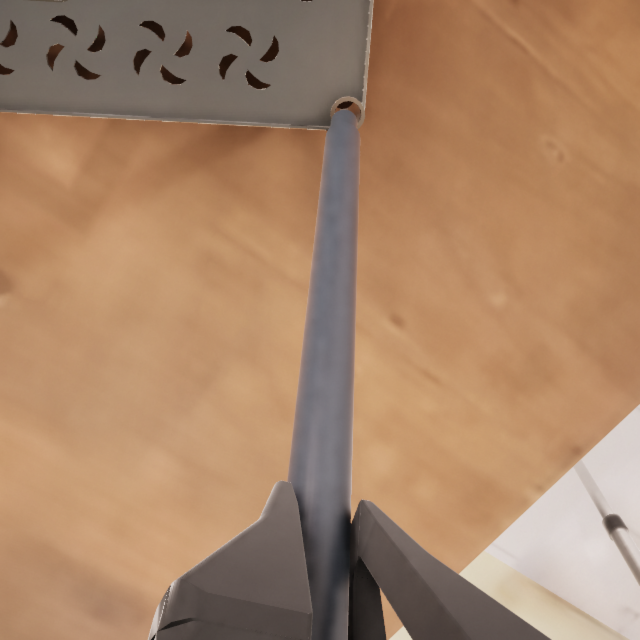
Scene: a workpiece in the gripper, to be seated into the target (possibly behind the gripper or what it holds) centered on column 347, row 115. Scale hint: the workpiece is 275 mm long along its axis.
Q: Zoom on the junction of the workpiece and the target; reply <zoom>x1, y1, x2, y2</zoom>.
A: <zoom>310, 80, 410, 180</zoom>
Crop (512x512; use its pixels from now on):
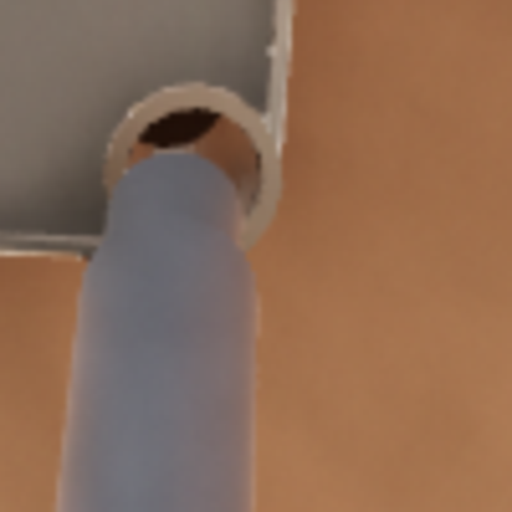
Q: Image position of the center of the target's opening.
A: [193, 179]
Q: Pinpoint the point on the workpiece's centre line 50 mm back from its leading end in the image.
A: [157, 466]
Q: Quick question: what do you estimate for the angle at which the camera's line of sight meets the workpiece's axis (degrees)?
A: 23°
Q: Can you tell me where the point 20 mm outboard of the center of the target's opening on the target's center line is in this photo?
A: [204, 218]
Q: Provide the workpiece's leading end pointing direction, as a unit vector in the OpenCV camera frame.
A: [0.05, -0.62, 0.79]
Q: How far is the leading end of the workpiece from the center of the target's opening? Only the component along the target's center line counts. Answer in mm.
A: Hard to tell when looking along the axis: about 0 to 30 mm. A side view would help.
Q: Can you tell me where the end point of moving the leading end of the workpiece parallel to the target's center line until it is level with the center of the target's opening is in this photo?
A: [172, 206]
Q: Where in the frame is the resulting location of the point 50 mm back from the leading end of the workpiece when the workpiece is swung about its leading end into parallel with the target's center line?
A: [201, 329]
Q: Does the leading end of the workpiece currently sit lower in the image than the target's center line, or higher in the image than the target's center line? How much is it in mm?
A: Lower, 2.4 mm
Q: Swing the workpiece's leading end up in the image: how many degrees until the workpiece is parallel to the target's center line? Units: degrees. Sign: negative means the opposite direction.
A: -13
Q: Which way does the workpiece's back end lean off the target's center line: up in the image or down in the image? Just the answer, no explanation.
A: Down
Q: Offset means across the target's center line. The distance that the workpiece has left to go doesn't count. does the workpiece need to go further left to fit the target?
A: no
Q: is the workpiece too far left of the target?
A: yes
